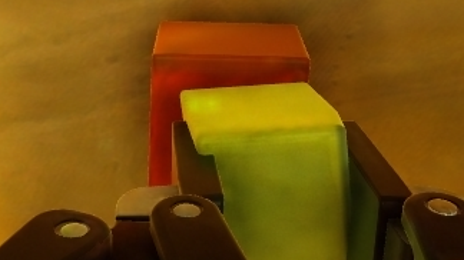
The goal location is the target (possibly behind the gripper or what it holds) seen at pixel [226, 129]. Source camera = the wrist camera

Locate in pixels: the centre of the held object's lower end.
(250, 149)

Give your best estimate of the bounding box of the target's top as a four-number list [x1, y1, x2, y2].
[147, 53, 312, 201]

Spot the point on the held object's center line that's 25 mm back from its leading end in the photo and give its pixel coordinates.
(259, 201)

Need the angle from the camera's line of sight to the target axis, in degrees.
25°

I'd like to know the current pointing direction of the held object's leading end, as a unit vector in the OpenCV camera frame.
[0.08, -0.31, 0.95]

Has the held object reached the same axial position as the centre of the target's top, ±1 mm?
no

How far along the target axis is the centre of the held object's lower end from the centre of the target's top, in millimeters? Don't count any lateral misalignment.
3.3 mm

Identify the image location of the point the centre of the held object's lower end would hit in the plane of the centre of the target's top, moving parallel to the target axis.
(249, 143)

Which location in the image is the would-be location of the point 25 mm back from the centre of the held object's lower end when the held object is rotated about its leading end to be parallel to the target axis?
(259, 203)

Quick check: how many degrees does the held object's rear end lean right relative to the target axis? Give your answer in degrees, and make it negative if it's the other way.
0

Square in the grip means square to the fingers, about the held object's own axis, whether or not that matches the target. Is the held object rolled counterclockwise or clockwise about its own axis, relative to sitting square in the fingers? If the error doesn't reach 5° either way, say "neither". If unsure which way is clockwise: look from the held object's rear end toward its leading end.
counterclockwise

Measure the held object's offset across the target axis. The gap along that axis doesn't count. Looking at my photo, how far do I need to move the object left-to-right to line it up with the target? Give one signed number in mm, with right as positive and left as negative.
-5.0 mm

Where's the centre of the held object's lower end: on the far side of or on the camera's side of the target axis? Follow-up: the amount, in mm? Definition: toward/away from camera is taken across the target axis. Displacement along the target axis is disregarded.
far side, 4.4 mm

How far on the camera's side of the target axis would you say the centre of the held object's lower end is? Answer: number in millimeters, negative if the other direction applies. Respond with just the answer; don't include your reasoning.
-4.4

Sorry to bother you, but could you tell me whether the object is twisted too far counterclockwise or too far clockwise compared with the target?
Counterclockwise

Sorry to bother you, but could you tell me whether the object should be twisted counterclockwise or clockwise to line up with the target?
Clockwise
